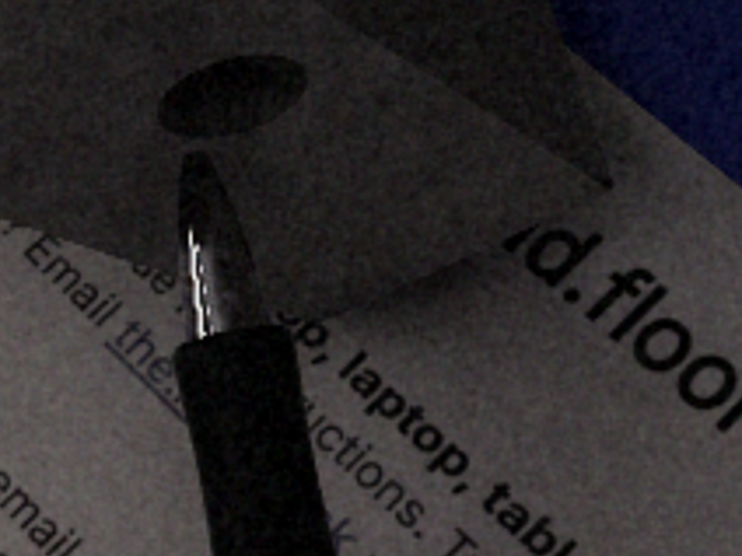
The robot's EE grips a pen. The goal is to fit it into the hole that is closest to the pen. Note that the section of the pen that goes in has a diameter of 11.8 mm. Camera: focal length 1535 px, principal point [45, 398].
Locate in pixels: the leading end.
[194, 154]
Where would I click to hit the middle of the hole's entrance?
[232, 98]
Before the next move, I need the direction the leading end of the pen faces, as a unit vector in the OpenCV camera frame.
[-0.18, -0.98, 0.11]
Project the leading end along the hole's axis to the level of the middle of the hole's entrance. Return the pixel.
[189, 134]
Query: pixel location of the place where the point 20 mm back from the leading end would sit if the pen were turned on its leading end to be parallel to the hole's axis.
[242, 345]
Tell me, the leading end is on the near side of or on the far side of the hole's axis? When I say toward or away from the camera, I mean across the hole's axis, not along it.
far side
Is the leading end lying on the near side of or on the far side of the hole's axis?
far side
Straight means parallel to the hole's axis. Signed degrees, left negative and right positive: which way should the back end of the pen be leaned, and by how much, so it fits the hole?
+3°
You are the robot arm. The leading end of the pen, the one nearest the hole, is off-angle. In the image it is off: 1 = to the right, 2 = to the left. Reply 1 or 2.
1
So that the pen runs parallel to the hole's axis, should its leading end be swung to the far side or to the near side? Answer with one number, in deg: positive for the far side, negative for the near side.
13
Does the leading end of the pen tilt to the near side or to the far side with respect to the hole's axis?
near side
